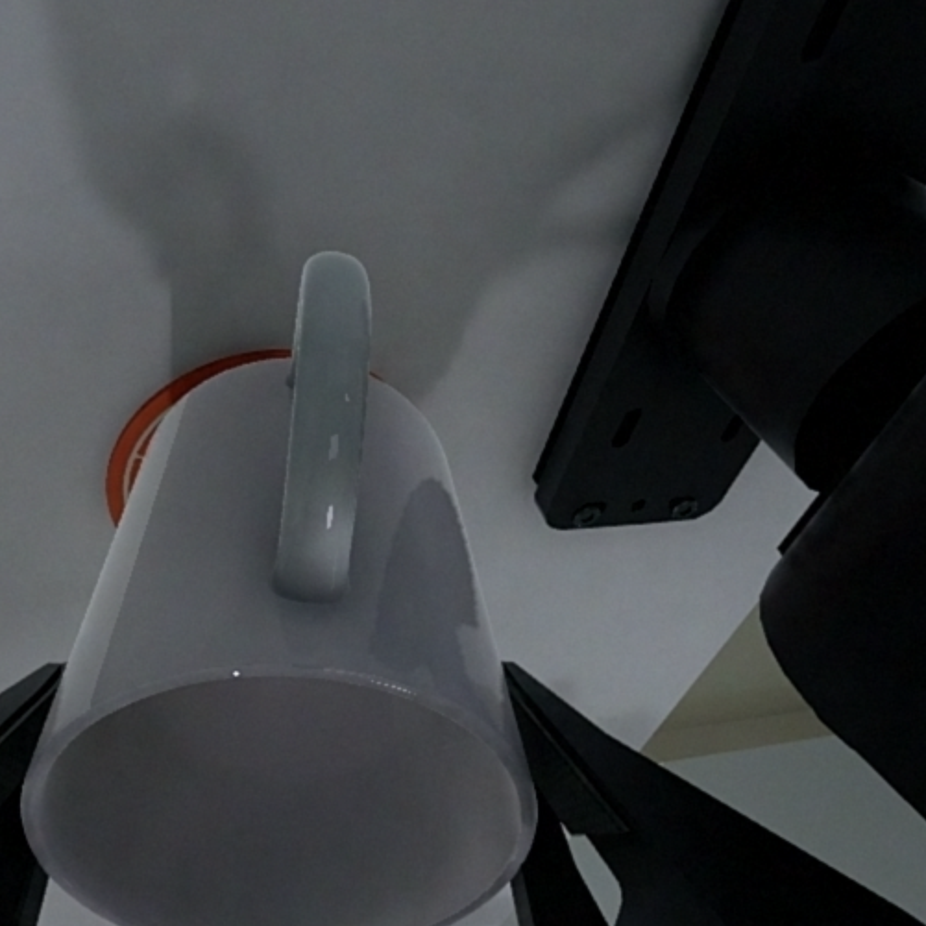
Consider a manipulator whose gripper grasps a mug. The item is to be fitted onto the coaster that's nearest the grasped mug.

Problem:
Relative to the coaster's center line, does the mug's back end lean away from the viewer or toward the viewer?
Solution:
Toward
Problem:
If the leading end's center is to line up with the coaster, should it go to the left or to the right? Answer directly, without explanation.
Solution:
Left
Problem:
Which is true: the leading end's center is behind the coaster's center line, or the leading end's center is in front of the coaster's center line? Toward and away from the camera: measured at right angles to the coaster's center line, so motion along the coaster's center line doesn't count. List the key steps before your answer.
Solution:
Leading end at [296, 494], coaster at [269, 487]
Gap along the axis ≈ 34.8 mm
Pushed straight on, it lands at [274, 411]
Its miss has a component of 72.2 px toward the viewer
Scale that way ≈ 2.48 px/mm
Offset = 72.2 / 2.48 = 29.1 mm
Final answer: In front
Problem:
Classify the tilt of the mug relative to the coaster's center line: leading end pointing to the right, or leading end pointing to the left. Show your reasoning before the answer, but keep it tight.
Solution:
Leading end at [296, 494]
50 mm back along its center line: [290, 631]
If it were straight, that would be at [341, 652]
The difference has a component of 43.3 px to the left
At about 4.75 px/mm, that's 43.3 / 4.75 = 9.1 mm
Its back end leans asin(9.1 / 50) = 10° that way, so its leading end points to the right
Final answer: Right
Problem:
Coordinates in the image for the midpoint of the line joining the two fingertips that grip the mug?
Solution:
[287, 698]
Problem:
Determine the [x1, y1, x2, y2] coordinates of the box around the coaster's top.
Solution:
[106, 353, 420, 589]
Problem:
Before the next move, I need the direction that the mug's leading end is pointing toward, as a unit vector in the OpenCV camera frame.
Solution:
[-0.01, -0.58, 0.81]
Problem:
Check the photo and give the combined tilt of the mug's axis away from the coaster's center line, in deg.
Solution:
15°
